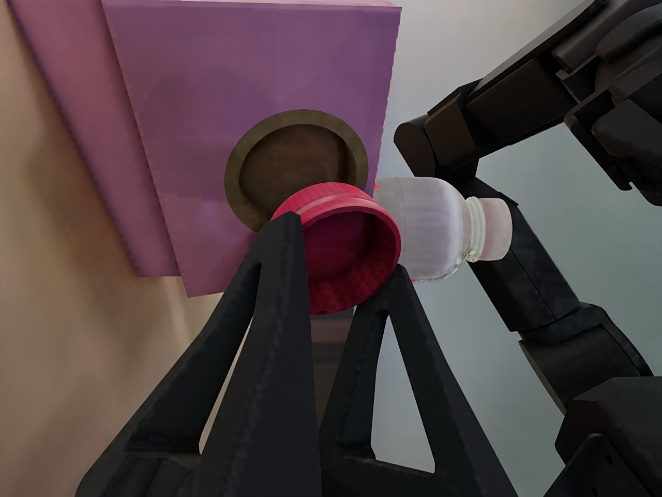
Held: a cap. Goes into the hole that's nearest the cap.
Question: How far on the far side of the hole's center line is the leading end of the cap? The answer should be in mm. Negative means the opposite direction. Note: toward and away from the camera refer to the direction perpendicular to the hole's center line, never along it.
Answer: 10.4
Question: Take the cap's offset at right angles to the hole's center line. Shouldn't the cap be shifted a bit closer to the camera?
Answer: Yes
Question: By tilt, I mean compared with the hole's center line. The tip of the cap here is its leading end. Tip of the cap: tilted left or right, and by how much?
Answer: Left by 4°
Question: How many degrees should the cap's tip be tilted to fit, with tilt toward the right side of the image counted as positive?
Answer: 4°
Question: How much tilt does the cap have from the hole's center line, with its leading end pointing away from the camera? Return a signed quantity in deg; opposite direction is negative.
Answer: 2
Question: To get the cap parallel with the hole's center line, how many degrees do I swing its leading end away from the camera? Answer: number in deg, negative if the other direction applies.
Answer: -2
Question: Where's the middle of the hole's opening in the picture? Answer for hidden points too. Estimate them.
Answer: [299, 182]
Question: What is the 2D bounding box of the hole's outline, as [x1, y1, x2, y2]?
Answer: [238, 123, 356, 230]
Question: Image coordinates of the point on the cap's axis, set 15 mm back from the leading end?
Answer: [337, 260]
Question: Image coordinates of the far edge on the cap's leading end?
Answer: [337, 271]
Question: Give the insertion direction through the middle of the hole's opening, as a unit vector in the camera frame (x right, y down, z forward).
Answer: [-0.27, -0.63, 0.73]
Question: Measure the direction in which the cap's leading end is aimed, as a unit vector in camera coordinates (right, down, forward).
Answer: [-0.33, -0.58, 0.75]
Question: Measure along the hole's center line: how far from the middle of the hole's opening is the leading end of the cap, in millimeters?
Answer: 18.0 mm
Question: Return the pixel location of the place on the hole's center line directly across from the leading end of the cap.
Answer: [311, 211]
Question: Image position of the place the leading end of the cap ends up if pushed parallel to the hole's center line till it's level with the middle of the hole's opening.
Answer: [309, 204]
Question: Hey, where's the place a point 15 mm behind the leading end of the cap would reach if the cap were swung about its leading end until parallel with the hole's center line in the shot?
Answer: [334, 262]
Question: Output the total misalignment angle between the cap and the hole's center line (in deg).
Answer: 5°
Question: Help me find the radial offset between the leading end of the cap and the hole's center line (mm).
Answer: 10.4 mm
